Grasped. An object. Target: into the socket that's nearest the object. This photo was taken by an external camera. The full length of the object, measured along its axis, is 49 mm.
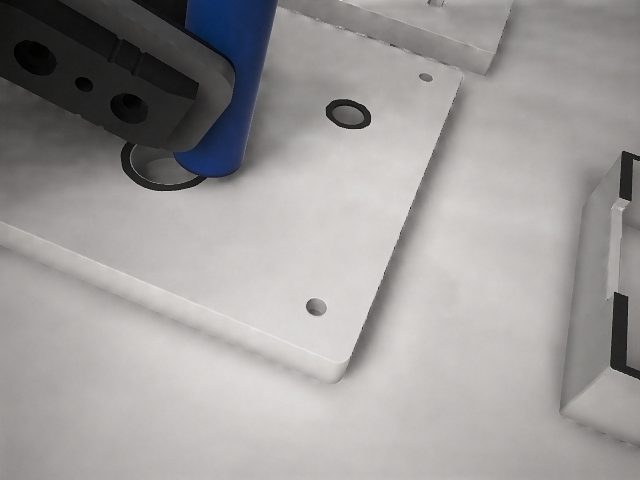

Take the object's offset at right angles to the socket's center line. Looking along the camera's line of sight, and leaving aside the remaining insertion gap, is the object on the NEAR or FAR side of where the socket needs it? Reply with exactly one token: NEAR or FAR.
NEAR

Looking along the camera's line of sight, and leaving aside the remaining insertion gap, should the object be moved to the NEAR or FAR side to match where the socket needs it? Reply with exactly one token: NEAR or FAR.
FAR

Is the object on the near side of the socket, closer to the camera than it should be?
Yes

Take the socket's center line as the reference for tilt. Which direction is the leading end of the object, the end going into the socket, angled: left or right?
left

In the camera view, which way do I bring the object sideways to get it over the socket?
To the left
